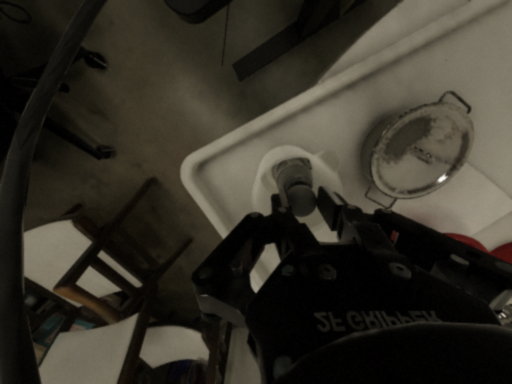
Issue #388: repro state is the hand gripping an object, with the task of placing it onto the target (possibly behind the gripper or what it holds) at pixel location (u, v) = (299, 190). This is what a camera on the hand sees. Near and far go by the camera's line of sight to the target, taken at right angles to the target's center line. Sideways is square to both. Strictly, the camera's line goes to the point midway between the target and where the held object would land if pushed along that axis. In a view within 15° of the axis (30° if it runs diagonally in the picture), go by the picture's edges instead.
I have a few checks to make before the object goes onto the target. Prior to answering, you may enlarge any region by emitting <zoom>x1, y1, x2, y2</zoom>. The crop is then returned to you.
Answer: <zoom>260, 150, 360, 250</zoom>
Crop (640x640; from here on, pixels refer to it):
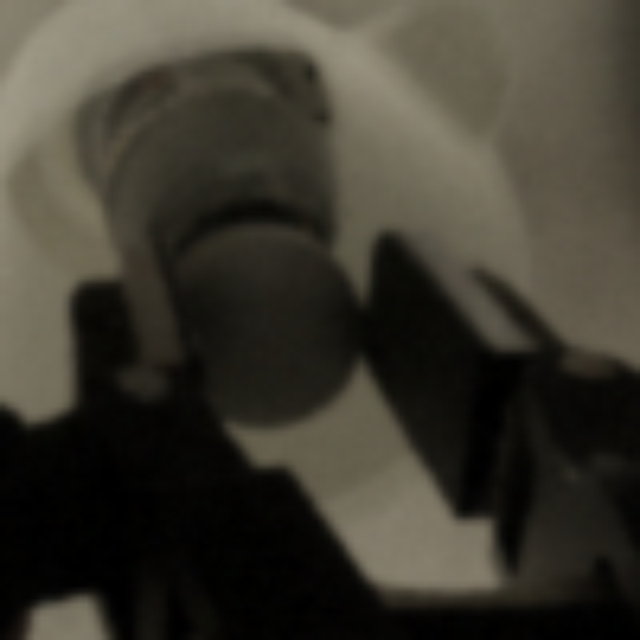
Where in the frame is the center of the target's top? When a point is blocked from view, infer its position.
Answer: (250, 262)
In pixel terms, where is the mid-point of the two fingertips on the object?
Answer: (264, 301)
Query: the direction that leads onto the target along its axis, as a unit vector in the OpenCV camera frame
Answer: [0.01, -0.41, 0.91]
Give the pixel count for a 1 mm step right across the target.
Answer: 6.8
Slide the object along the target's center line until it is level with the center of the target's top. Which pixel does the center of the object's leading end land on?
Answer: (241, 295)
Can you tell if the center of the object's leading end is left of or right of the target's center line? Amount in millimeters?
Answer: left, 3.3 mm
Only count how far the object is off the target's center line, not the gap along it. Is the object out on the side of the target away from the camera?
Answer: Yes
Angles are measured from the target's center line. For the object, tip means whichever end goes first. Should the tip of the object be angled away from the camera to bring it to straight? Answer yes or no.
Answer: no
